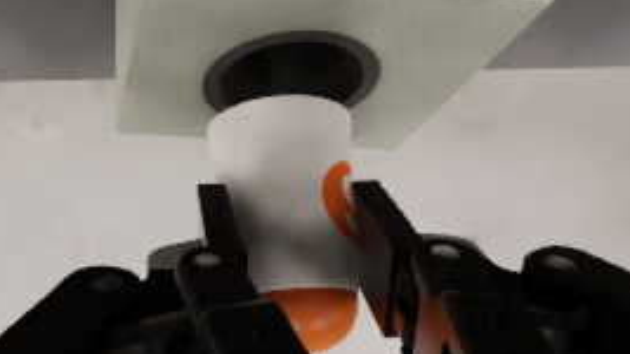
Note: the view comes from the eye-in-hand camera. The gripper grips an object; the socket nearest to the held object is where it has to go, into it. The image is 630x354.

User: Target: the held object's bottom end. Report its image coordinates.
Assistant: [278, 128]

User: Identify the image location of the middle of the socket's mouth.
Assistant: [290, 84]

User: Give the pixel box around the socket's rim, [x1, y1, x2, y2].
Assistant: [218, 41, 364, 119]

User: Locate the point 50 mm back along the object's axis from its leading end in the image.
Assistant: [296, 324]

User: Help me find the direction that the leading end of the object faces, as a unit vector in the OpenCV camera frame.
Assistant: [-0.05, -0.95, 0.31]

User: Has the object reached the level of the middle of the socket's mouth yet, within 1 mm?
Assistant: No

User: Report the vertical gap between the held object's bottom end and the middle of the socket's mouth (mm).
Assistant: 11.4 mm

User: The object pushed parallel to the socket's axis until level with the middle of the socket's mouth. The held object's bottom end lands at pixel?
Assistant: [274, 89]

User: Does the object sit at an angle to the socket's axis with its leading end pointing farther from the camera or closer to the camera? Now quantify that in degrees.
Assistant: Closer, 3.8 degrees

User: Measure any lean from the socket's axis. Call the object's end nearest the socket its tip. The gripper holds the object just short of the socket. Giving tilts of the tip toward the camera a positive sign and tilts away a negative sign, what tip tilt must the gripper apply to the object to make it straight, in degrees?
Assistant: -3.8°
